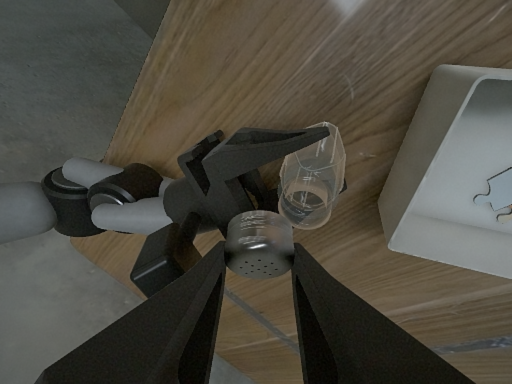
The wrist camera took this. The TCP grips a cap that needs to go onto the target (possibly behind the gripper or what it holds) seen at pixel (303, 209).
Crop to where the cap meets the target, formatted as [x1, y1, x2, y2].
[150, 80, 370, 300]
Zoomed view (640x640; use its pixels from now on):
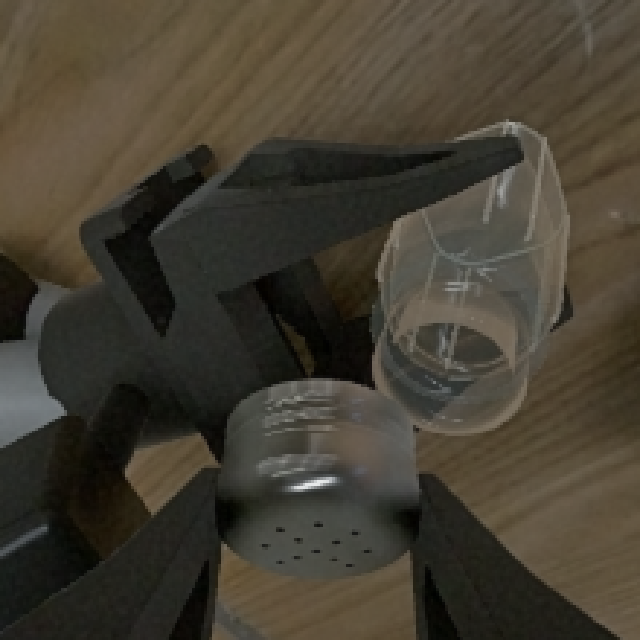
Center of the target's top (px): (447, 376)
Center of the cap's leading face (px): (320, 437)
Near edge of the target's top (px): (471, 314)
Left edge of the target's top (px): (373, 352)
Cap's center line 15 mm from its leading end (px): (317, 514)
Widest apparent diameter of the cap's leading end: 187 px
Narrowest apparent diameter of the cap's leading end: 107 px
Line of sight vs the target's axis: 37 degrees
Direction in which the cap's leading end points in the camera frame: [0.04, -0.73, 0.69]
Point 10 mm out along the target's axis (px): (439, 408)
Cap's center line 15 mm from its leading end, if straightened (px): (293, 498)
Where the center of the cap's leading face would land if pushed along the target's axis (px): (350, 366)
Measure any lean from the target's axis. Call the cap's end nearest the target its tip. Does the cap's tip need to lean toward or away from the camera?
It needs to lean away from the camera.
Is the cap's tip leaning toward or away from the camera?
It's leaning toward the camera.
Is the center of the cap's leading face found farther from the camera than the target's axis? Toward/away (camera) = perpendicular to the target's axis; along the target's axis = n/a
Yes
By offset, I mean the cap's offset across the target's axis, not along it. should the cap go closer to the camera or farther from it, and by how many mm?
closer to the camera, 5.3 mm
